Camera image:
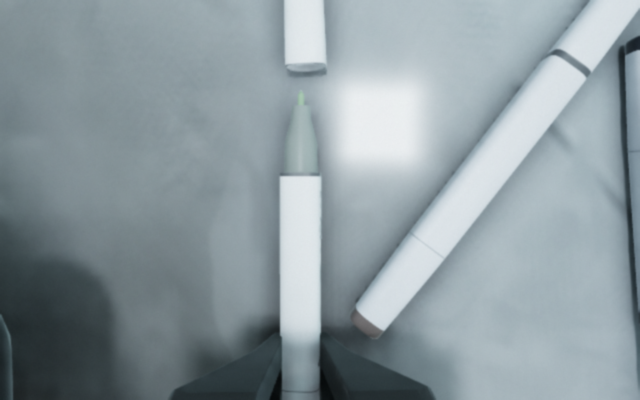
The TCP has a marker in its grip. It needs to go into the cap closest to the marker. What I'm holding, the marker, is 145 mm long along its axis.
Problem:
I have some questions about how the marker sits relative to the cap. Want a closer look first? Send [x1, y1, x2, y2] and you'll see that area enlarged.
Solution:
[250, 30, 380, 160]
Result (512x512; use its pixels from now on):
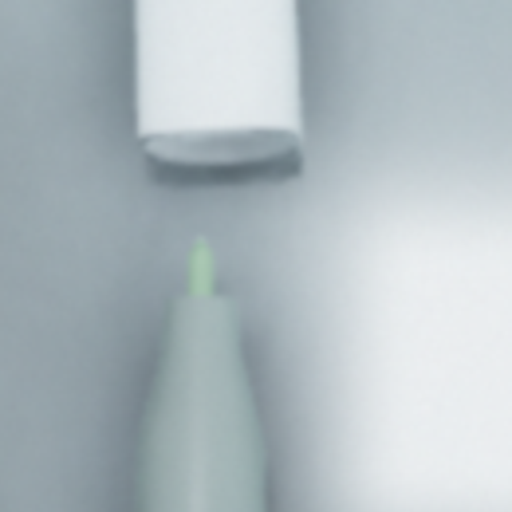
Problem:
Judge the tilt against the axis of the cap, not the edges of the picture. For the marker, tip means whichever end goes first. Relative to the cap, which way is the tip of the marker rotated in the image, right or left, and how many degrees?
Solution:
Right, 2 degrees
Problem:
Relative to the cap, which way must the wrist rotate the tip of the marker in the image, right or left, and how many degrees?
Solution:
Left, 2 degrees
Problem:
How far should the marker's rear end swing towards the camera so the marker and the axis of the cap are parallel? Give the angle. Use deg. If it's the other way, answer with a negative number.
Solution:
0
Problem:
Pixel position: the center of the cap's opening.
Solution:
[221, 149]
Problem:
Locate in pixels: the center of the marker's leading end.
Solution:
[200, 234]
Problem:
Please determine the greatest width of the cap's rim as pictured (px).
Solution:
137
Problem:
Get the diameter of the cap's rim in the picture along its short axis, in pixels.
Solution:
31
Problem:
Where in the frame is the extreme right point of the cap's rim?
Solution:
[291, 147]
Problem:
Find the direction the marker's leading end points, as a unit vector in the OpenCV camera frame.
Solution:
[0.00, -1.00, -0.05]
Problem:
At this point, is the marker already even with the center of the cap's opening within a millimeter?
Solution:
no
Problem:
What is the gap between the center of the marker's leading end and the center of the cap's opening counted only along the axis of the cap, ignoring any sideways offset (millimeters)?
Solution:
7.6
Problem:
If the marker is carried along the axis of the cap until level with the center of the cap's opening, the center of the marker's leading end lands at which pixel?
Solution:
[198, 149]
